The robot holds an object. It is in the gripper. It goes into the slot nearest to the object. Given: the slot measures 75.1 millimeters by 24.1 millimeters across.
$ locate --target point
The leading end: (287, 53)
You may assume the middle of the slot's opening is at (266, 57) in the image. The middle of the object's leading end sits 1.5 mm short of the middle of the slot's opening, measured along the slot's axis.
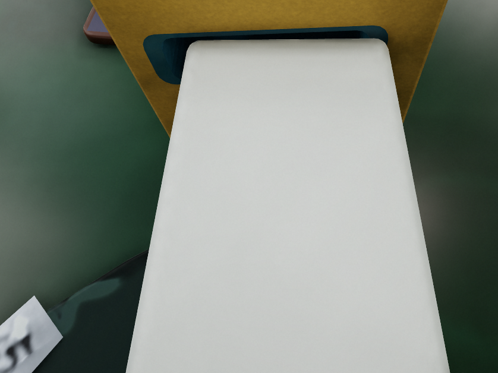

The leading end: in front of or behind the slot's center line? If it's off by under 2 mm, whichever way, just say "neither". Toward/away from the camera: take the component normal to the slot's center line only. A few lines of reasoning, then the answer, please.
Leading end at (287, 53), slot at (266, 57)
Gap along the axis ≈ 1.5 mm
Pushed straight in, it lands at (287, 50)
Its miss has a component of 7.2 px toward the viewer
Scale that way ≈ 1.86 px/mm
Offset = 7.2 / 1.86 = 3.9 mm
=> In front
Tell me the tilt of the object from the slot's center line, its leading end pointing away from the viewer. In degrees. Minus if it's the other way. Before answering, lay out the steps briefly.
If it were straight, the object would be seen about 48° from end-on
It's seen about 43° from end-on
Its tail end leans 48 - 43 = 5° toward the viewer, so its leading end points away from the viewer
=> 5
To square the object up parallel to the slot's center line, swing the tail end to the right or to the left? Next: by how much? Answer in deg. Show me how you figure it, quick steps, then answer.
Leading end at (287, 53)
50 mm back along its center line: (287, 171)
If it were straight, that would be at (288, 178)
The difference has a component of 1.5 px to the left
At about 3.31 px/mm, that's 1.5 / 3.31 = 0.5 mm
Its tail end leans asin(0.5 / 50) = 1° that way, so its leading end points to the right
=> Right, 1°
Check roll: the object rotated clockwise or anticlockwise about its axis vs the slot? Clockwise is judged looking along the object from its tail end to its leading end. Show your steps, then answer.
Across its leading end, its midline runs from (195, 54) to (380, 52)
Matched to the slot, that would run from (196, 57) to (380, 50)
So it's rolled about 2° clockwise
=> Clockwise
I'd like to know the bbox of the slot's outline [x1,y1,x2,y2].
[156, 29, 372, 81]
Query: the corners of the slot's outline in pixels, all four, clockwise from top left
(156, 38), (372, 29), (364, 74), (175, 81)
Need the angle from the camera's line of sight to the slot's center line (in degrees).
49°
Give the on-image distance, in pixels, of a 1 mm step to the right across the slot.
2.7
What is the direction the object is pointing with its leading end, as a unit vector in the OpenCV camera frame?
[0.00, -0.83, 0.55]
